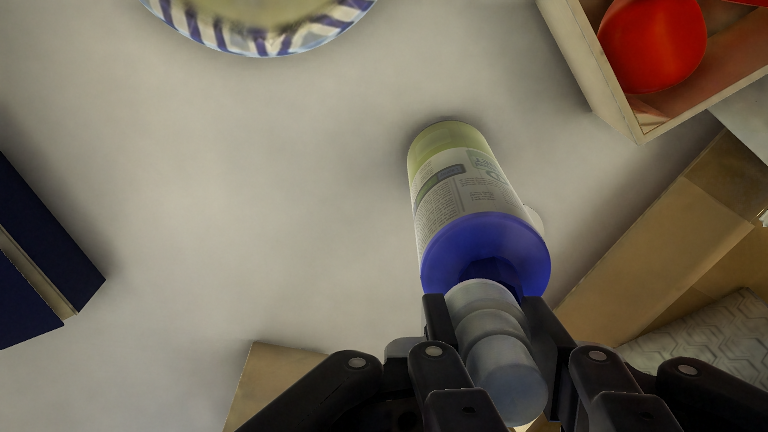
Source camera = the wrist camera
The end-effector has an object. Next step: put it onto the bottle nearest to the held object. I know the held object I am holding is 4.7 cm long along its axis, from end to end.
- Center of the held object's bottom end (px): (477, 317)
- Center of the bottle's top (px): (494, 303)
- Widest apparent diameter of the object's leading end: 83 px
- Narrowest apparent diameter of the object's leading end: 77 px
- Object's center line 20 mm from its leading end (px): (489, 344)
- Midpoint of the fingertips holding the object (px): (479, 321)
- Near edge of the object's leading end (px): (465, 280)
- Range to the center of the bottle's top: 19.1 cm
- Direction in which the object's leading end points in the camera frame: [0.00, -0.21, 0.98]
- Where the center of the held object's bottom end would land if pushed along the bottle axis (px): (471, 296)

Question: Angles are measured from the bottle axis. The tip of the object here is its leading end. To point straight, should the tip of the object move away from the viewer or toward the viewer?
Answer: toward

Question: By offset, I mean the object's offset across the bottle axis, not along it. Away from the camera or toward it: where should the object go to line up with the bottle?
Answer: Away from it

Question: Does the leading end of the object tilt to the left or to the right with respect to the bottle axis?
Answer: Left
